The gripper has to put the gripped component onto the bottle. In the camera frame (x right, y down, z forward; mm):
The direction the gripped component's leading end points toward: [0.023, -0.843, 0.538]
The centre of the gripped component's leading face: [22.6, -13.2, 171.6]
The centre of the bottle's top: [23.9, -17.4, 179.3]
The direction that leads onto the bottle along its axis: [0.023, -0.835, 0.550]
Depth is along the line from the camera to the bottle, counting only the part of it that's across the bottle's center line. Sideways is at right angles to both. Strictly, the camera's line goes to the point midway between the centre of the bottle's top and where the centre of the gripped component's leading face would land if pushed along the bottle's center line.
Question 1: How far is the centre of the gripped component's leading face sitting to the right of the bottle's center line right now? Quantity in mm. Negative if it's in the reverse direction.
-0.5

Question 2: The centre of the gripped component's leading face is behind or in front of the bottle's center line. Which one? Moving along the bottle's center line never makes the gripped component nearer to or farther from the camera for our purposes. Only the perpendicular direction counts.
in front

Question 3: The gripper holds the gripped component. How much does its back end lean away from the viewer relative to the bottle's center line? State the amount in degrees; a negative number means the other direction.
0.8

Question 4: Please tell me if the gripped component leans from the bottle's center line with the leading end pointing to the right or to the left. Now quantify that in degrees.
right, 0.2°
